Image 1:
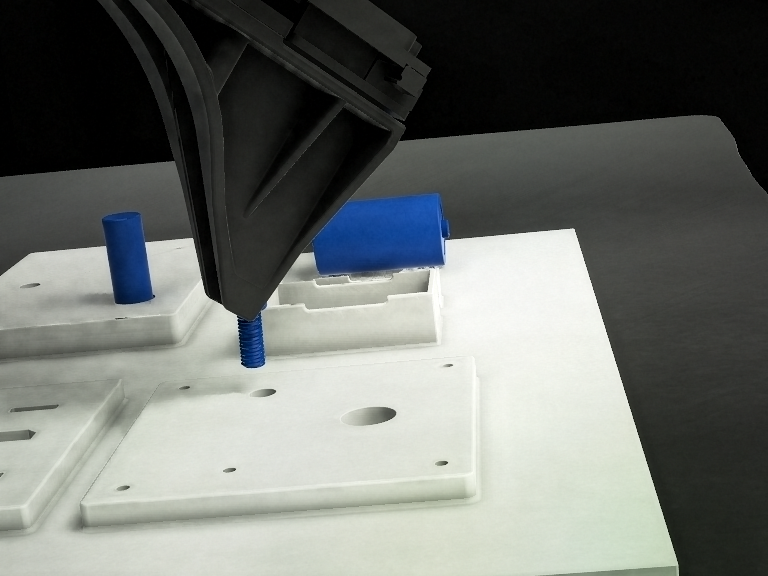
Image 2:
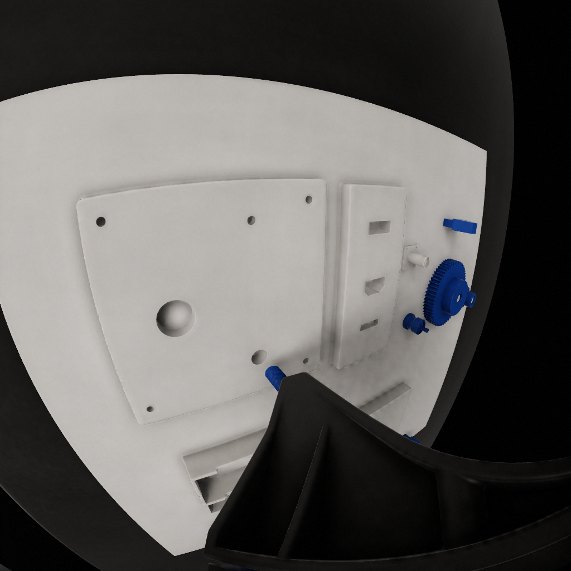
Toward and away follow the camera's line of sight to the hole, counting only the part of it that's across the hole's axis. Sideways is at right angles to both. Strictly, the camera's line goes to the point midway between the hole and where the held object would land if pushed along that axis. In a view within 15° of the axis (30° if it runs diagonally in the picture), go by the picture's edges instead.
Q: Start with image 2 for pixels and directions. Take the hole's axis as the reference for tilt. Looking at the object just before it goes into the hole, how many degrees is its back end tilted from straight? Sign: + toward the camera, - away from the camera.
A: +7°
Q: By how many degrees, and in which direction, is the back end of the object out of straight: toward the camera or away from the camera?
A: 7°, toward the camera
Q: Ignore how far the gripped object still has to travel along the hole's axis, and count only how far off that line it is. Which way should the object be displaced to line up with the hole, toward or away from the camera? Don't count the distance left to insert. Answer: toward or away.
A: toward
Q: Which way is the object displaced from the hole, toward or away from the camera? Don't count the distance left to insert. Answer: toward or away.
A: away
